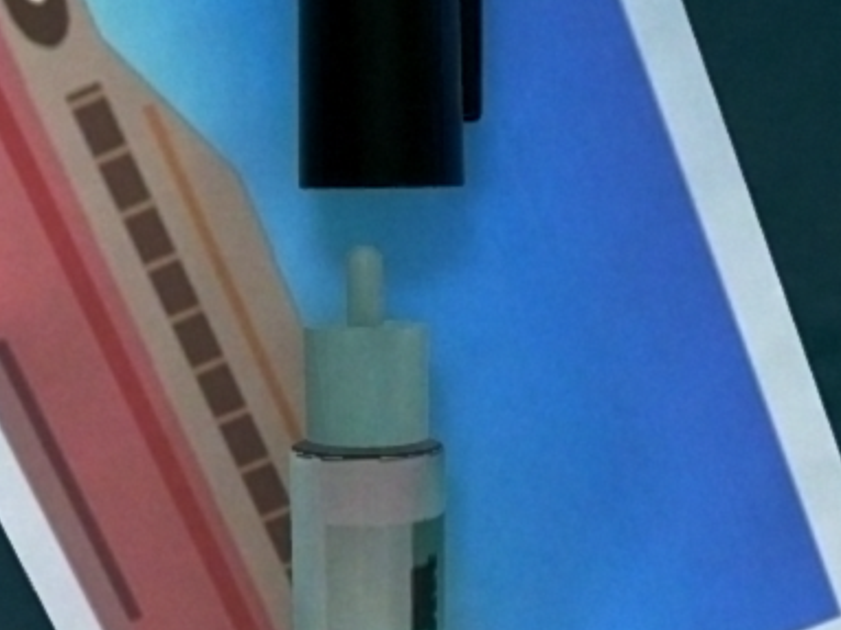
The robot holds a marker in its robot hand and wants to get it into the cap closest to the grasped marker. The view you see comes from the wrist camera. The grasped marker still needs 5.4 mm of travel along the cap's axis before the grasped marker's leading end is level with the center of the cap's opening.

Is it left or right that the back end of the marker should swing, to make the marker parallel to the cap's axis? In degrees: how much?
0°

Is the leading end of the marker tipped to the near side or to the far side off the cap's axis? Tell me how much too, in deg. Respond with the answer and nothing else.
Far side, 1°

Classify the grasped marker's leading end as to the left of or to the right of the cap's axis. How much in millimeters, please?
Left, 2 mm

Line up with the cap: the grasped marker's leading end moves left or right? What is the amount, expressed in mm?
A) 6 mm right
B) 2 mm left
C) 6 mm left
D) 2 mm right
D
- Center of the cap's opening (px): (381, 188)
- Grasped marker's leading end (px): (364, 244)
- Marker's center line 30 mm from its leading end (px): (368, 541)
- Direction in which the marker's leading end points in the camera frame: [-0.01, -0.97, -0.25]
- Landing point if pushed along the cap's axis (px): (363, 188)
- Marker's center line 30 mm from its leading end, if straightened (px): (370, 540)
